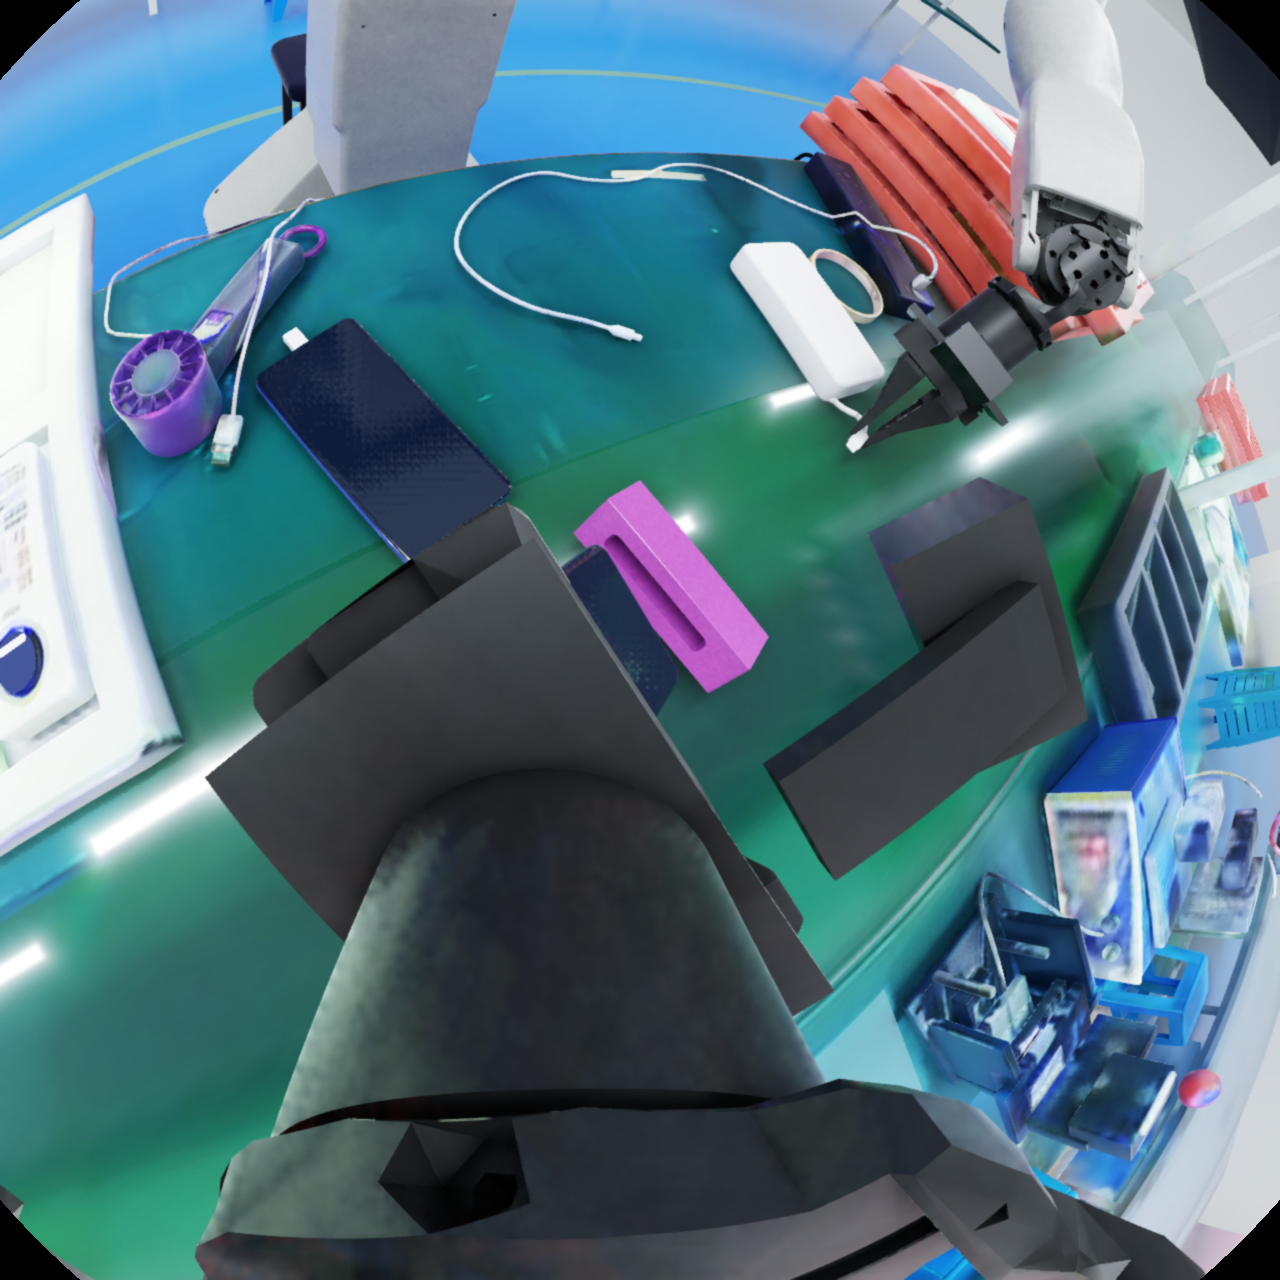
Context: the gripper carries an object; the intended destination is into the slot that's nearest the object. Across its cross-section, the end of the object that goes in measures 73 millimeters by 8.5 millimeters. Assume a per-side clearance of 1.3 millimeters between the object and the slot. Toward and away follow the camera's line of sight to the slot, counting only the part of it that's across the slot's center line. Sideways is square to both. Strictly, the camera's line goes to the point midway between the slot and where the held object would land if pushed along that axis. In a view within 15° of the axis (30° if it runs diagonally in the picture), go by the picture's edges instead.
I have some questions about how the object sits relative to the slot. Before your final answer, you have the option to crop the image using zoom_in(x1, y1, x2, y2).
zoom_in(520, 430, 780, 690)
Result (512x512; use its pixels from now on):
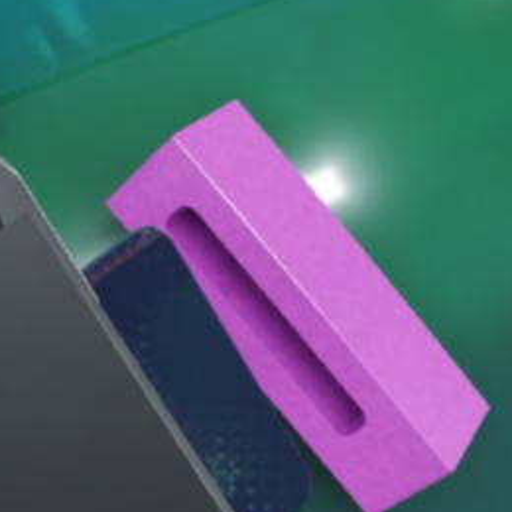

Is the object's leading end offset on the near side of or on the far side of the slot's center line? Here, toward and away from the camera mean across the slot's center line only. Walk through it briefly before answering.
Leading end at [228, 358], slot at [266, 321]
Gap along the axis ≈ 39.6 mm
Pushed straight in, it lands at [298, 290]
Its miss has a component of 44.5 px to the near side
Scale that way ≈ 3.16 px/mm
Offset = 44.5 / 3.16 = 14.1 mm
So: near side

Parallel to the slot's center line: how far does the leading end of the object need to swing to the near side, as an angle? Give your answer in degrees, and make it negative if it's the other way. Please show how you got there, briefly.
Leading end at [228, 358]
20 mm back along its center line: [196, 396]
If it were straight, that would be at [187, 399]
The difference has a component of 7.9 px to the near side
At about 3.51 px/mm, that's 7.9 / 3.51 = 2.3 mm
Its tail end leans asin(2.3 / 20) = 7° that way, so its leading end points to the far side
So: 7

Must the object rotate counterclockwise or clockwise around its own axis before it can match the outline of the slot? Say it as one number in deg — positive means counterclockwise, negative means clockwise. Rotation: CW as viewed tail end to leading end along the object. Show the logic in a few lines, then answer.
Across its leading end, its midline runs from [152, 232] to [301, 479]
Matched to the slot, that would run from [131, 247] to [324, 468]
So it's rolled about 12° clockwise
So: 12
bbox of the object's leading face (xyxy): [138, 224, 316, 485]
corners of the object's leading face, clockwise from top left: [138, 239], [166, 224], [316, 474], [287, 485]
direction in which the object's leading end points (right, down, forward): [0.35, -0.44, 0.83]
